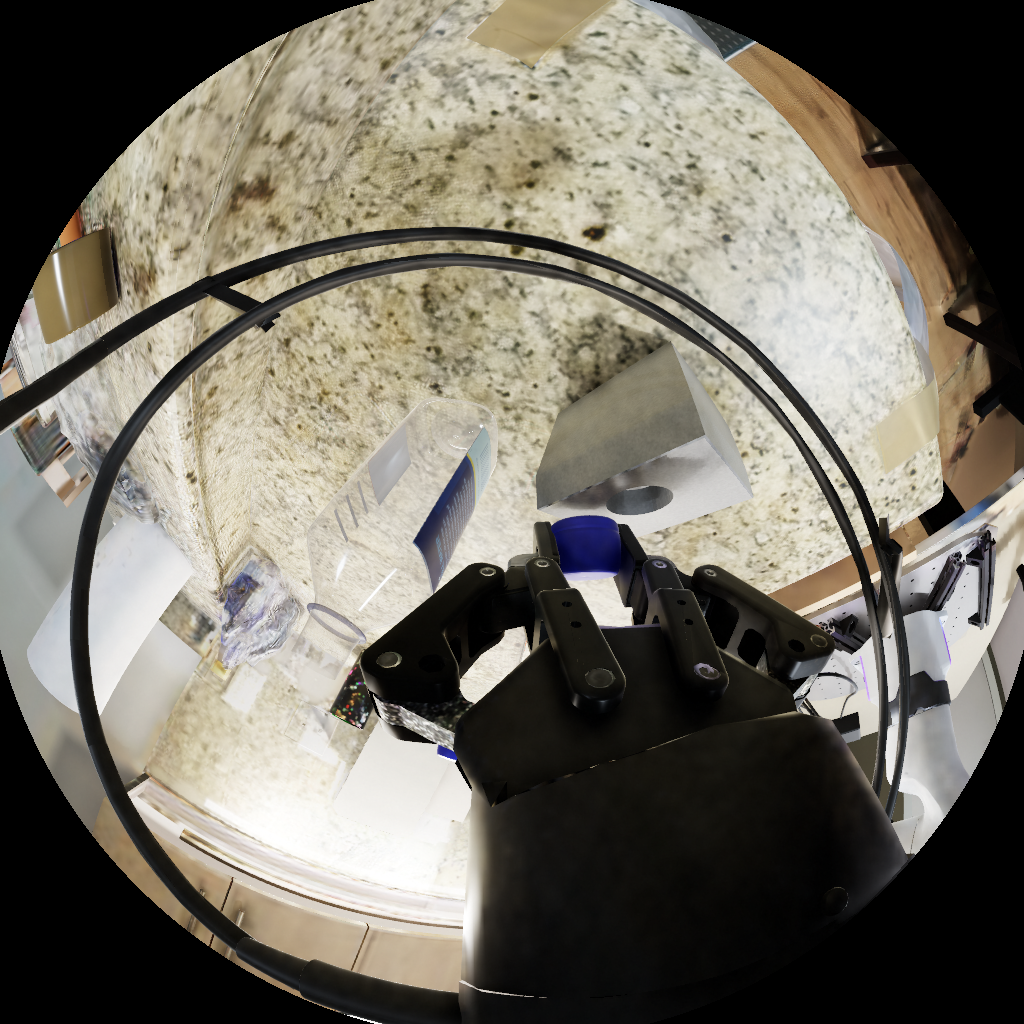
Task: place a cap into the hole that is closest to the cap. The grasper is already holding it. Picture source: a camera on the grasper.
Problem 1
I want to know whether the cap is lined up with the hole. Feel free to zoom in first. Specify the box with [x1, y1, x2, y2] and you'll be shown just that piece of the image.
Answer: [410, 350, 710, 650]
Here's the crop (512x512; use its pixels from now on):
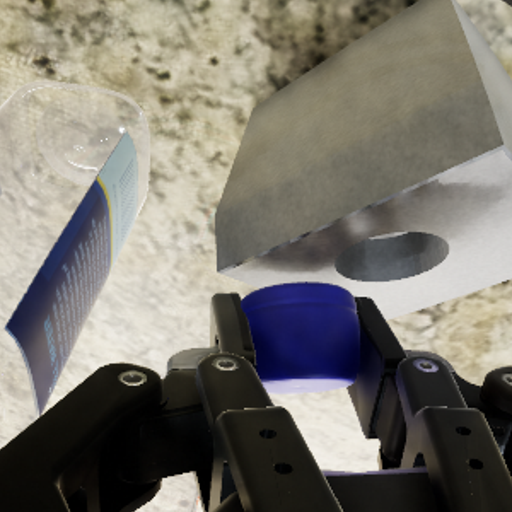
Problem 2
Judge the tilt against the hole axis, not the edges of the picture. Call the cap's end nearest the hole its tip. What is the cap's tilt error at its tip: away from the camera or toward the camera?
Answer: The tip is off by 5° toward the camera.
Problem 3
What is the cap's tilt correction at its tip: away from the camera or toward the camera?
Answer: The tip needs 5° away from the camera.
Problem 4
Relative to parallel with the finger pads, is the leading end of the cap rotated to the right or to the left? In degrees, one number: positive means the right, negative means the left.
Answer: -2
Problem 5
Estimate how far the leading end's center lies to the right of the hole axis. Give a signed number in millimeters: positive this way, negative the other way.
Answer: -26.7
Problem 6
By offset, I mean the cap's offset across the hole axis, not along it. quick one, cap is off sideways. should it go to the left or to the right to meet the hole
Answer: to the right
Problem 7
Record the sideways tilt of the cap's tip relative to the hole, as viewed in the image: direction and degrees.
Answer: Right, 2°
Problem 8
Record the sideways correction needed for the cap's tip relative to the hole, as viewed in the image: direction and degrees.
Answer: Left, 2°
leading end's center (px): (296, 297)
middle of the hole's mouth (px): (392, 259)
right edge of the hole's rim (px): (449, 251)
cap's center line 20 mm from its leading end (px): (300, 374)
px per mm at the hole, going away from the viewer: 1.5
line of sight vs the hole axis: 67 deg
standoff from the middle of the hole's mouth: 9.9 mm
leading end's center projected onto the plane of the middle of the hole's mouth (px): (293, 262)
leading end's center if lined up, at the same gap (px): (397, 293)
